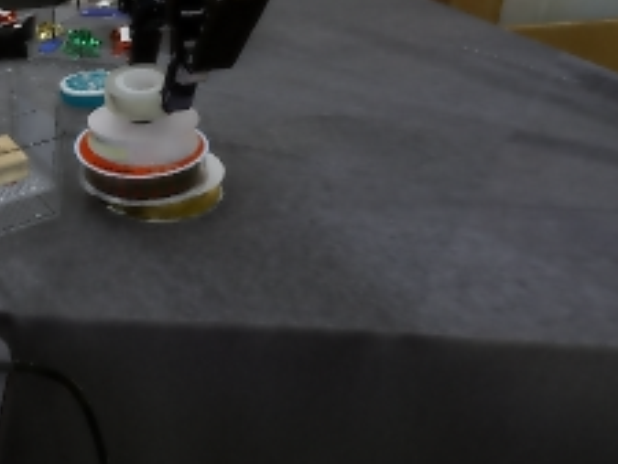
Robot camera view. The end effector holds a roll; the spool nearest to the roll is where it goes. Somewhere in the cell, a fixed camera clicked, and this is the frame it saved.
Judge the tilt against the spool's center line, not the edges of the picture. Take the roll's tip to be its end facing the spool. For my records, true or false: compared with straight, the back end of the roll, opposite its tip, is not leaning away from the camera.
True
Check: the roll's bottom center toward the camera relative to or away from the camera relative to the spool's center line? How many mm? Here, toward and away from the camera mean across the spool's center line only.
Unclear from this view: somewhere between 3.0 mm toward and 19.0 mm away. A closer look or another angle would help.
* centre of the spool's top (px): (141, 118)
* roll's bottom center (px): (140, 101)
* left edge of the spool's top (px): (87, 119)
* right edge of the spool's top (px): (199, 116)
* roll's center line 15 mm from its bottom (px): (140, 85)
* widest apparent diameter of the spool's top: 110 px
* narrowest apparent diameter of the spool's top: 43 px
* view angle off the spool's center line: 66°
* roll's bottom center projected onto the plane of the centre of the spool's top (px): (141, 117)
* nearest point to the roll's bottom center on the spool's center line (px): (140, 101)
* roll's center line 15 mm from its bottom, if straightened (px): (140, 83)
